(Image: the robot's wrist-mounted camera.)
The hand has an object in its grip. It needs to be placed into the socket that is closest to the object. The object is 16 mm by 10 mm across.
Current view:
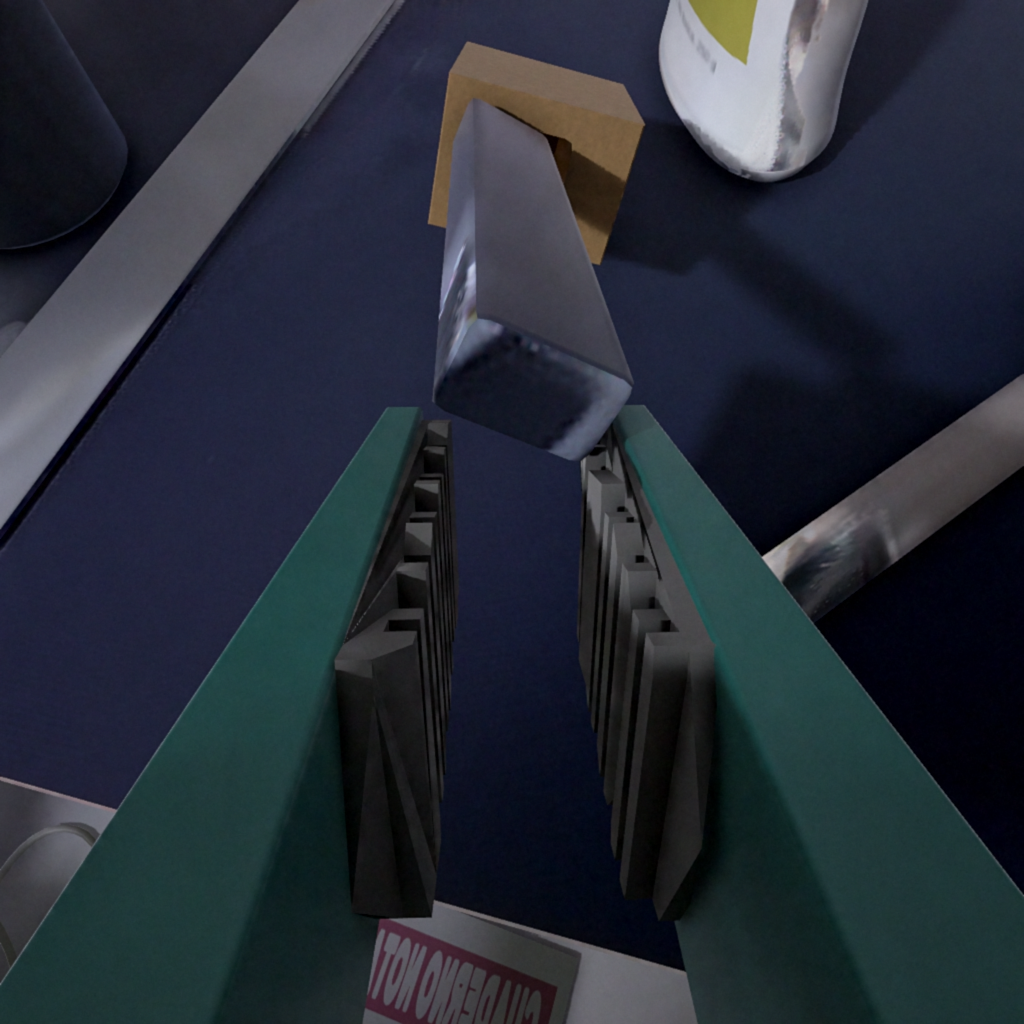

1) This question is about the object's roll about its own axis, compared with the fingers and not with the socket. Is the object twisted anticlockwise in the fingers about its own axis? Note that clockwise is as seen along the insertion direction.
No

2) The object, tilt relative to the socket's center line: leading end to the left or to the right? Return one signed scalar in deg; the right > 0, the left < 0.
-4

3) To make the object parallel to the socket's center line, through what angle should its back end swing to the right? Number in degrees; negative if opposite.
-4

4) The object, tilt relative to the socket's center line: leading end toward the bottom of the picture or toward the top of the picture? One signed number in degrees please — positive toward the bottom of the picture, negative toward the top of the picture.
0

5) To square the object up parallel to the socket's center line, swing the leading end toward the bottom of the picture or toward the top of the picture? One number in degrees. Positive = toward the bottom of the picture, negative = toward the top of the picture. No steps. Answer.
0

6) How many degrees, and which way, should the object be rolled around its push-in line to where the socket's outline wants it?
14° counterclockwise.

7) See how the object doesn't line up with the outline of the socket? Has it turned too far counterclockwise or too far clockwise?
clockwise

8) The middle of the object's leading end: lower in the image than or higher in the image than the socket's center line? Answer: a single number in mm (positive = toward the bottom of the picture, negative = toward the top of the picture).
-4.5

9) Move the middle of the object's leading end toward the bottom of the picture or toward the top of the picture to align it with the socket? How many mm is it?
Down, 4.5 mm

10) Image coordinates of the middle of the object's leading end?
(499, 143)

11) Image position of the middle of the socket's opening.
(520, 163)

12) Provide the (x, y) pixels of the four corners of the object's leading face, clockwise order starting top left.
(471, 93), (549, 137), (525, 188), (449, 148)

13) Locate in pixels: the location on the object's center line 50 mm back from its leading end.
(511, 234)

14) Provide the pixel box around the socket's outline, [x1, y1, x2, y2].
[468, 116, 574, 207]

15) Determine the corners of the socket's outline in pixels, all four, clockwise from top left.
(480, 116), (574, 141), (557, 207), (468, 185)

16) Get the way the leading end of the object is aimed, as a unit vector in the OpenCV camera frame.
[-0.05, -0.65, 0.76]

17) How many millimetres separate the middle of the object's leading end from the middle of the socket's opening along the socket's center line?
Hard to tell from nearly end-on: about 0 to 8 mm. A look from the side would help.

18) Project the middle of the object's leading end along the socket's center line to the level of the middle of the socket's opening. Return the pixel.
(500, 138)

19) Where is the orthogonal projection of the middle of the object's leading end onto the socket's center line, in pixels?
(520, 168)
